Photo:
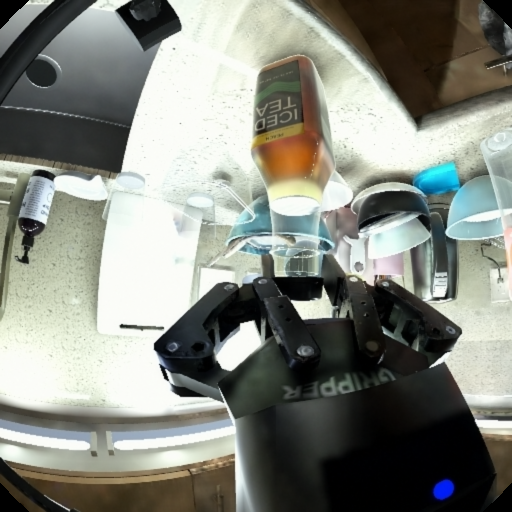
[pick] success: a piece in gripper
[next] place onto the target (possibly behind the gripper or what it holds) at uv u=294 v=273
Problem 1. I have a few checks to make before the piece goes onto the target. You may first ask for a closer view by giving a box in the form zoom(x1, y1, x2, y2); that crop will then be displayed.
zoom(250, 220, 360, 330)
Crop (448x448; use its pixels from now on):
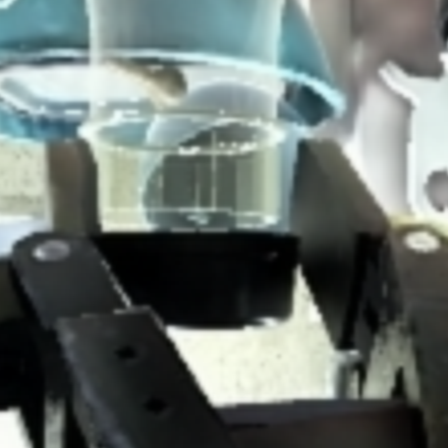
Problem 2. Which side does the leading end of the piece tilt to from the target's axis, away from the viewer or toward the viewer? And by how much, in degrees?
3.0 degrees toward
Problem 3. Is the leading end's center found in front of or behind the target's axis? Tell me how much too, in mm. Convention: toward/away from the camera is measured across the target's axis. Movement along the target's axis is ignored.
Hard to tell from this view: probably between 24.0 mm in front and 5.0 mm behind. A closer look or another angle would help.
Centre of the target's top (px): x=180, y=219
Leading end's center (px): x=189, y=234
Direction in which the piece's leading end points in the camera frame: [0.03, -0.99, 0.12]
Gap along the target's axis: 2.6 mm
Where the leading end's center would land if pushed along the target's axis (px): x=189, y=219
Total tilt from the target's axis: 3.1 degrees
